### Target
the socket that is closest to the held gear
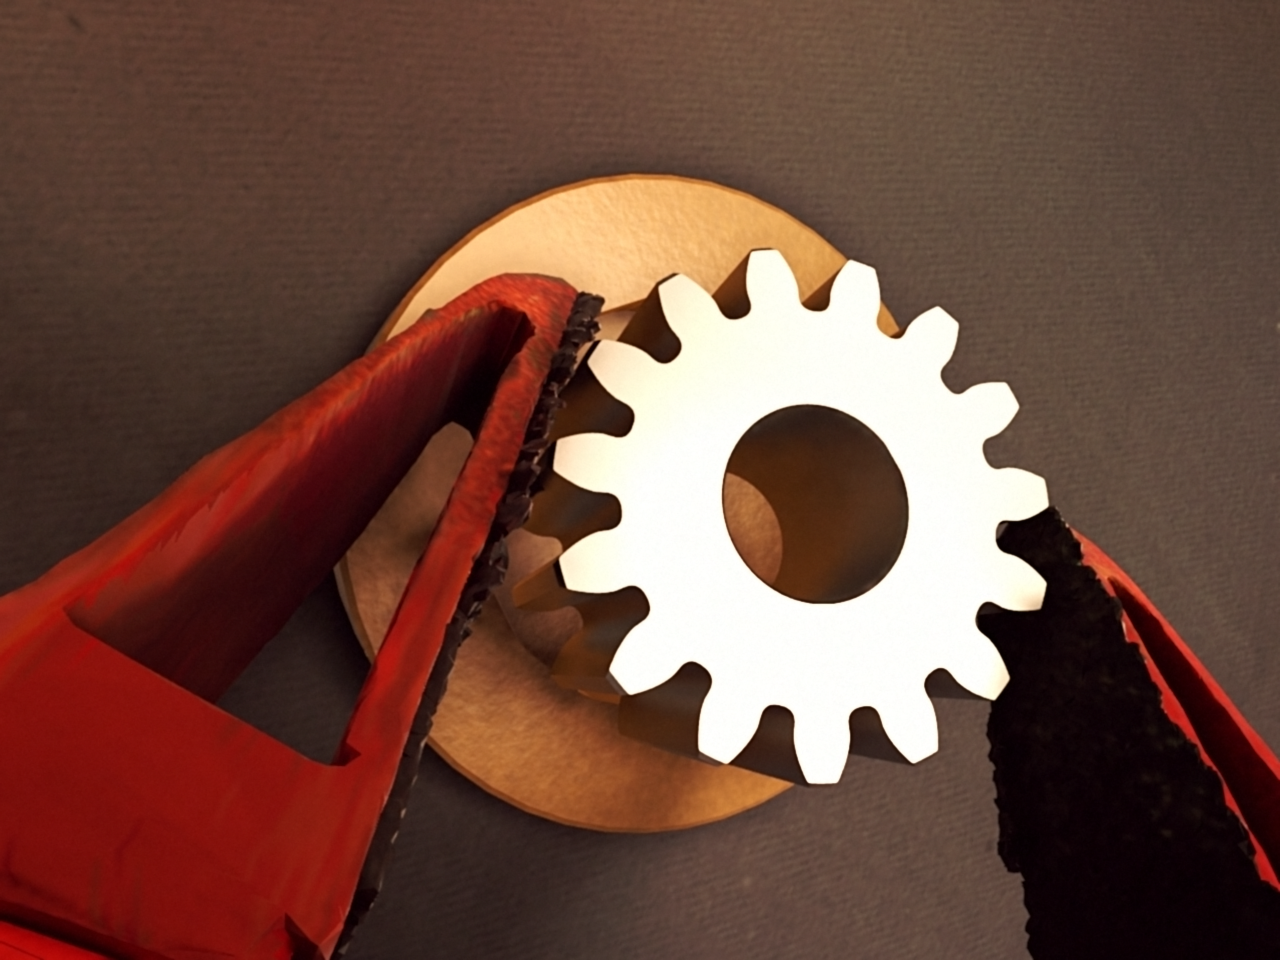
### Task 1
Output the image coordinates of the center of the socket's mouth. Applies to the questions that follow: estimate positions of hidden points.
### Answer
[680, 504]
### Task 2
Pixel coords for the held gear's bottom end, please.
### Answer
[712, 543]
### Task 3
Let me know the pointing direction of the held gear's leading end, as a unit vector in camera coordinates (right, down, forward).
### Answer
[-0.25, 0.19, 0.95]
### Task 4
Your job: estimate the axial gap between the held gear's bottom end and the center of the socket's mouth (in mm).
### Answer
12.2 mm
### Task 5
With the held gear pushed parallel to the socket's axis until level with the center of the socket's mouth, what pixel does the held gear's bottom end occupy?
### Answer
[665, 535]
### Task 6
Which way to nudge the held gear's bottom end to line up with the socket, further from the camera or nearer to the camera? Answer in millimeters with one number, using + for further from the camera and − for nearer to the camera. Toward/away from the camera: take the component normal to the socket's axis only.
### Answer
+1.3
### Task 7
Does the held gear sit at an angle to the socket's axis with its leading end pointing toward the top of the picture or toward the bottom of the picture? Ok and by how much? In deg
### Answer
Down, 11 deg
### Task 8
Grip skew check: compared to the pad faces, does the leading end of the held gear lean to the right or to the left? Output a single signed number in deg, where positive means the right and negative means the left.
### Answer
0
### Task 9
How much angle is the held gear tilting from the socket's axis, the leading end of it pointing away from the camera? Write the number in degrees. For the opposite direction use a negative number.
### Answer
+8
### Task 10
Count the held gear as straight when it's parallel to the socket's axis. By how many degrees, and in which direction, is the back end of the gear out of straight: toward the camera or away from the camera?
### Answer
8°, toward the camera
